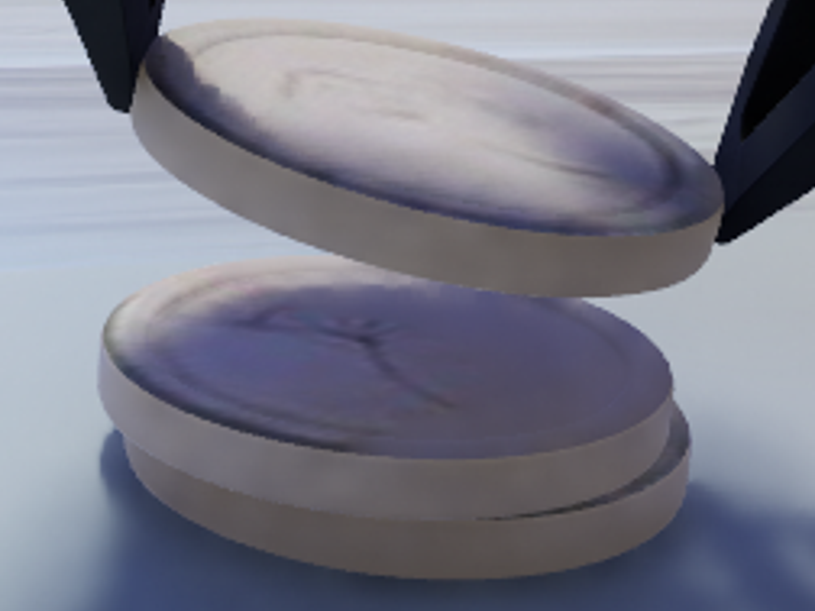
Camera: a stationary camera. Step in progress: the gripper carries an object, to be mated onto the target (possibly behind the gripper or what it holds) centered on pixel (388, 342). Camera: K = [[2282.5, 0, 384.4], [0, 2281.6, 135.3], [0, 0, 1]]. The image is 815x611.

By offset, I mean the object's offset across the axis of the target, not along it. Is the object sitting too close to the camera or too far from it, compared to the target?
Too close
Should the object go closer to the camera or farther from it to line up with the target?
Farther
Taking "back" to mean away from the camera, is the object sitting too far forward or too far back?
too far forward
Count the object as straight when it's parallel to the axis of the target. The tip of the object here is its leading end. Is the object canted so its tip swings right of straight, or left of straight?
Left
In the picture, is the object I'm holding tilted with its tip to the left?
Yes
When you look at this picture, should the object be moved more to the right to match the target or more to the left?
left
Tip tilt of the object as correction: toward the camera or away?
As correction, the tip should be tilted 2° toward the camera.
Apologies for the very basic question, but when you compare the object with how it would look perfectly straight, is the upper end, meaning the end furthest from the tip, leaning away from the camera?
No
